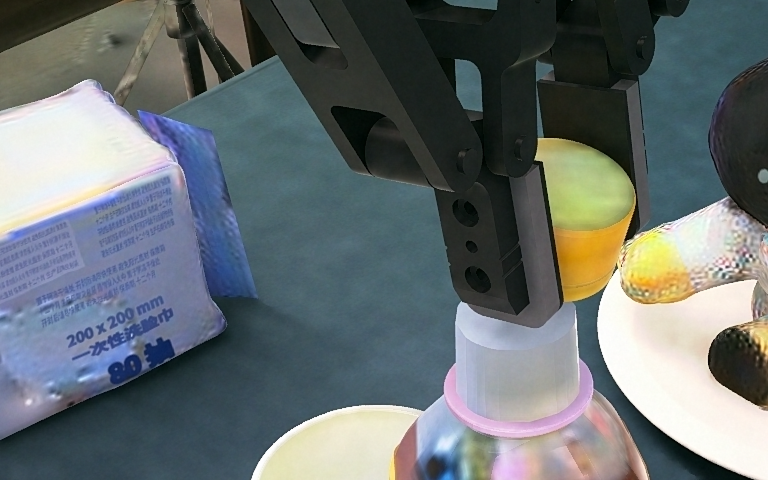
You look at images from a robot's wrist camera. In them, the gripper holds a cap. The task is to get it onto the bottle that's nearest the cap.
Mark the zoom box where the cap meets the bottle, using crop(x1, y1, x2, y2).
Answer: crop(400, 50, 730, 380)
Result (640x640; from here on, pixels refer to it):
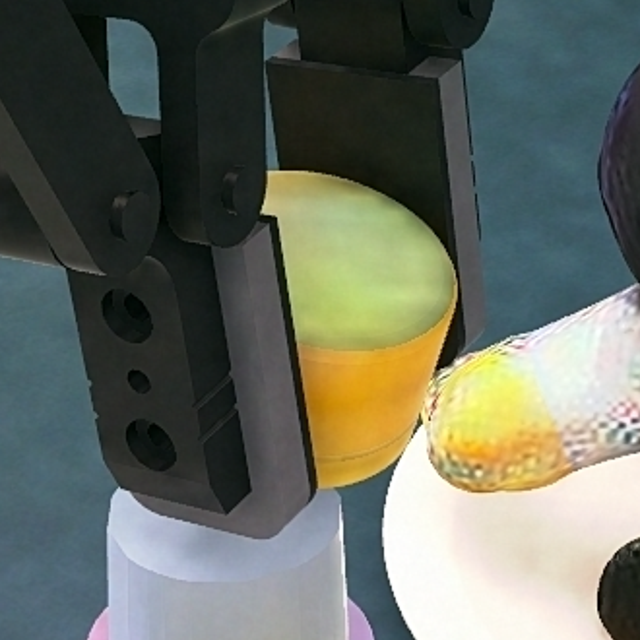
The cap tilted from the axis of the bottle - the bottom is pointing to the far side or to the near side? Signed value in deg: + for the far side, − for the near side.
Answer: 10
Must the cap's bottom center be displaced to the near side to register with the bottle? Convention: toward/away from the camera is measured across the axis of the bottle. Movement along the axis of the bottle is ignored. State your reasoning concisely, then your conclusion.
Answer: Bottom at [278, 391], bottle at [224, 512]
Gap along the axis ≈ 8.9 mm
Pushed straight on, it lands at [281, 455]
Its miss has a component of 54.0 px to the far side
Scale that way ≈ 4.93 px/mm
Offset = 54.0 / 4.93 = 11.0 mm
Answer: Yes
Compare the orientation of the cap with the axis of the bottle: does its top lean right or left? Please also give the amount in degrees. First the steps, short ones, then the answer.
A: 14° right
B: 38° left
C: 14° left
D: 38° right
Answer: Bottom at [278, 391]
20 mm back along its center line: [316, 261]
If it were straight, that would be at [271, 241]
The difference has a component of 43.4 px right
At about 9.03 px/mm, that's 43.4 / 9.03 = 4.8 mm
Its top leans asin(4.8 / 20) = 14° that way, so its bottom points left
Answer: A
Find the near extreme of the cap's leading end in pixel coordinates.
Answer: [278, 488]
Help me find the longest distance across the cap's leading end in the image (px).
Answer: 278
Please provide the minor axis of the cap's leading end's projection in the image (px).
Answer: 182
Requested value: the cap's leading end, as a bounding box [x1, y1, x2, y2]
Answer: [141, 298, 414, 490]
